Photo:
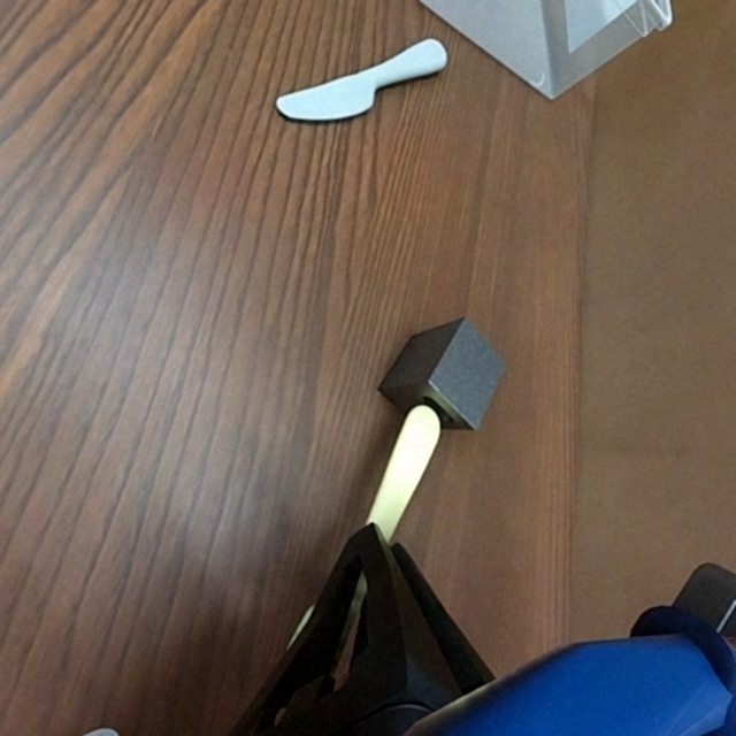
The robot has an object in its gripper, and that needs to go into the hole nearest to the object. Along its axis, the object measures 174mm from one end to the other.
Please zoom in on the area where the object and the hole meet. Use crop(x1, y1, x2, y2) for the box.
crop(300, 340, 520, 560)
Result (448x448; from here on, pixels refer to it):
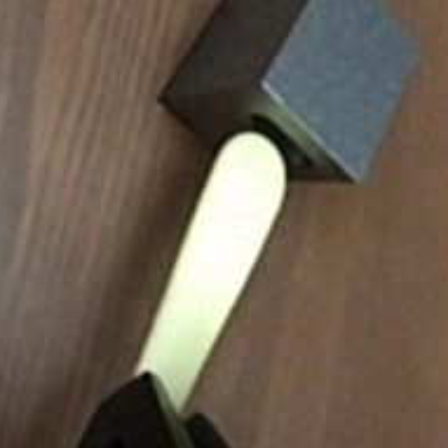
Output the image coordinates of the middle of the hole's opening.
[282, 141]
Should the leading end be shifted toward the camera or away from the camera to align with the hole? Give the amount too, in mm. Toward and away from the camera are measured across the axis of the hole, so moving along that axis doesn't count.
Toward, 5.4 mm
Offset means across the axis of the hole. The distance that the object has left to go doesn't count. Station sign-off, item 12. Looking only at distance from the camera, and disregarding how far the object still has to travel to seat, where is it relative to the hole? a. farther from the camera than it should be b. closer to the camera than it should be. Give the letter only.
a
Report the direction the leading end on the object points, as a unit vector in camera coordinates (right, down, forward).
[0.43, -0.70, 0.57]
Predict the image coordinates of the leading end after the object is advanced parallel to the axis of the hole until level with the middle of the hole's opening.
[265, 142]
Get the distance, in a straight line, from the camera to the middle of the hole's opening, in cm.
19.0 cm
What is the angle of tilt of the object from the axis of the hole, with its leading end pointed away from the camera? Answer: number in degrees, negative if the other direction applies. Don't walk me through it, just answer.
+8
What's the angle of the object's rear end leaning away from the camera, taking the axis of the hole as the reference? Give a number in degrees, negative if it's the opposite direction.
-8
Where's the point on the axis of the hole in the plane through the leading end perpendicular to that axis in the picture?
[281, 142]
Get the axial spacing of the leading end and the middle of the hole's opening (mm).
0.2 mm
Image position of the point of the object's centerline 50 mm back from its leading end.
[194, 310]
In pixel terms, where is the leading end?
[265, 142]
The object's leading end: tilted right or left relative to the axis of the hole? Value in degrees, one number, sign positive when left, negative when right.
+5
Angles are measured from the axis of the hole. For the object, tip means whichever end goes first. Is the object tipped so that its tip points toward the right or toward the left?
Its tip points toward the left.
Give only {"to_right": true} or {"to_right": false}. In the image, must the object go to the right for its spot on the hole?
{"to_right": true}
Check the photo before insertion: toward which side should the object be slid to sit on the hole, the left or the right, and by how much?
The right, 3.8 mm
